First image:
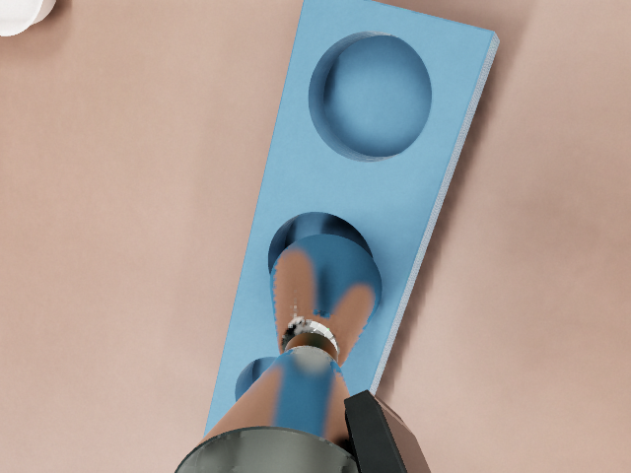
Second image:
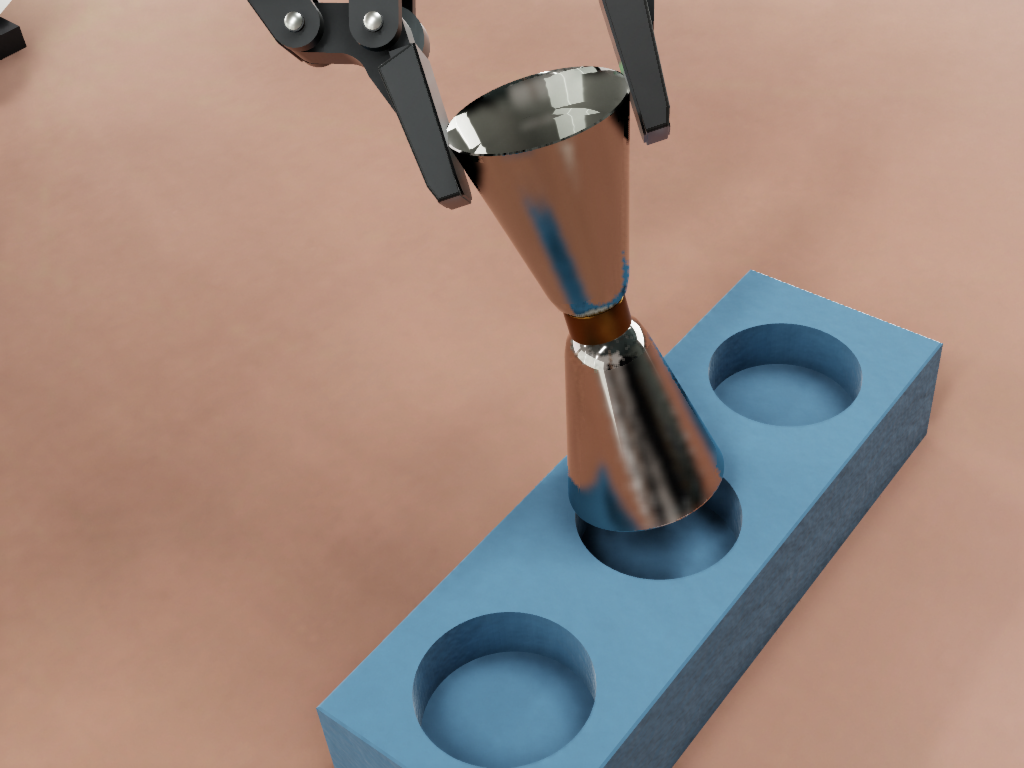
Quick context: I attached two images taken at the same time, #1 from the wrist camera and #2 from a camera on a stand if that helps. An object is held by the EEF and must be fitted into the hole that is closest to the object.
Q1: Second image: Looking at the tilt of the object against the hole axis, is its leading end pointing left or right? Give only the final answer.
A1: Right
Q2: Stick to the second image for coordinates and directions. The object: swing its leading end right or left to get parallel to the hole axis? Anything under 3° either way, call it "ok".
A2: Left
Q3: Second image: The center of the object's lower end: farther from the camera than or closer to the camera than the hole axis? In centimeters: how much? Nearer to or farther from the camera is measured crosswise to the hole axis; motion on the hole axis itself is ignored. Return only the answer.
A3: 0.7 cm farther
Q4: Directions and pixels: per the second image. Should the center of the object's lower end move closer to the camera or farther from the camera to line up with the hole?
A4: Closer
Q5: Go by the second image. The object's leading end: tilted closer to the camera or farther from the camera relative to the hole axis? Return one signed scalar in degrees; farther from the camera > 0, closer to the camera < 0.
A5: -9
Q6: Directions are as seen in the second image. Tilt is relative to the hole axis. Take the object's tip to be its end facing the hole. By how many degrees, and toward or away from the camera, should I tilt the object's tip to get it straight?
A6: 9 degrees, away from the camera.
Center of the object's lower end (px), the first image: (325, 287)
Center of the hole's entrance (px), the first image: (319, 267)
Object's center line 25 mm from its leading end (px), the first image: (319, 315)
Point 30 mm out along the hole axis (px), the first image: (291, 291)
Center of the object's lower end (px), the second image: (645, 478)
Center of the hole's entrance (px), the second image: (658, 514)
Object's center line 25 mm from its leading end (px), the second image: (625, 409)
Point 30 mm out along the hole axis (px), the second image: (657, 441)
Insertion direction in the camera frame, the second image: [0.08, 0.73, 0.68]
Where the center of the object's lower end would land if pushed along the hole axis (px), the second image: (646, 496)
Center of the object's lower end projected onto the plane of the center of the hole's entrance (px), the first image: (331, 280)
